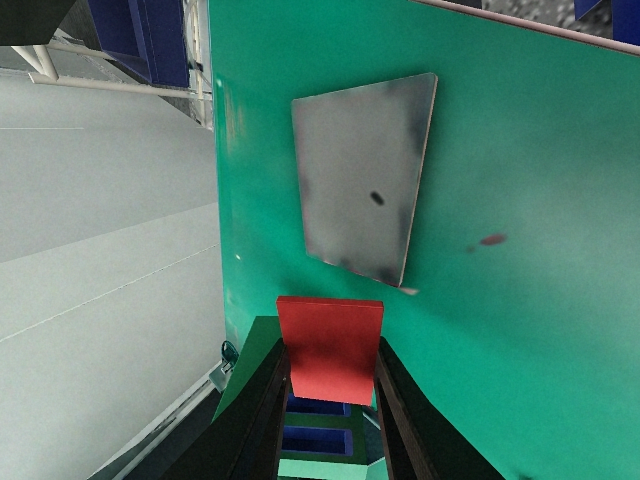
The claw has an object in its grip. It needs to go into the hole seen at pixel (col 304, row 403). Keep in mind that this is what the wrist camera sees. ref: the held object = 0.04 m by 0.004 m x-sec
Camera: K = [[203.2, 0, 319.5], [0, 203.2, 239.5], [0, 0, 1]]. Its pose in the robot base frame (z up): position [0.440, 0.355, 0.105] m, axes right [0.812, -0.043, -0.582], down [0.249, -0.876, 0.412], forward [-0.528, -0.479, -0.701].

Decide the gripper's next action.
Twist the object 4° counterclockwise, as seen from its back end. Shift the object 15.0 mm left and 3.8 mm away from the camera. Then push it straight in.
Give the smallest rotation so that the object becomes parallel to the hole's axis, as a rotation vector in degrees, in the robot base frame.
[1, 0, -1]
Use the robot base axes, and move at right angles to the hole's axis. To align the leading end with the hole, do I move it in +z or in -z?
+z
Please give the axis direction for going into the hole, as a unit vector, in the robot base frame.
[0.00, -1.00, 0.00]
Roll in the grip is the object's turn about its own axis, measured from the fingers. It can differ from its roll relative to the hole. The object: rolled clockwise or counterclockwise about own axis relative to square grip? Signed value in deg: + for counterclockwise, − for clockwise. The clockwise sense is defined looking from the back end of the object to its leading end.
-5
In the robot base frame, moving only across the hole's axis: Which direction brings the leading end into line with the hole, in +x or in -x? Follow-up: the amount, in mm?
-x, 13.6 mm
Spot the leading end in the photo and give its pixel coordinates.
(332, 397)
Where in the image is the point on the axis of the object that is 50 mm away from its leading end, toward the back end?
(329, 333)
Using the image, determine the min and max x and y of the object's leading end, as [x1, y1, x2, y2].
[294, 388, 371, 406]
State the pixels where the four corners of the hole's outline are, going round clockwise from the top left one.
(268, 393), (344, 396), (345, 415), (264, 410)
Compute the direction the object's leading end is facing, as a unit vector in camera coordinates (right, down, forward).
[0.05, 0.88, 0.46]
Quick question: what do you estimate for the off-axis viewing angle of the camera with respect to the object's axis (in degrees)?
25°
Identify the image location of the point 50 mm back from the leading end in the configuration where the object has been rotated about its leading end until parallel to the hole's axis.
(330, 335)
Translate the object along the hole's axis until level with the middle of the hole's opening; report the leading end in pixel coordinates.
(332, 407)
